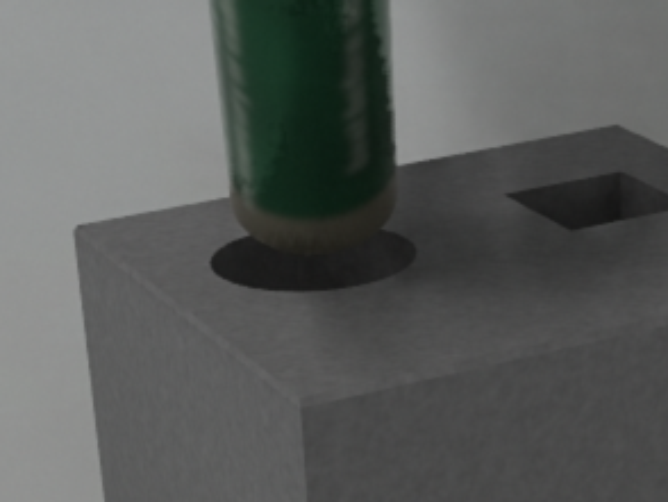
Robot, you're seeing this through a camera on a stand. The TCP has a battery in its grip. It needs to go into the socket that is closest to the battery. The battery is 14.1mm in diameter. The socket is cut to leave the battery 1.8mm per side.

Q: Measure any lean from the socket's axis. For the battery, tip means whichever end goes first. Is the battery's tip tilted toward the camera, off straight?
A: No.
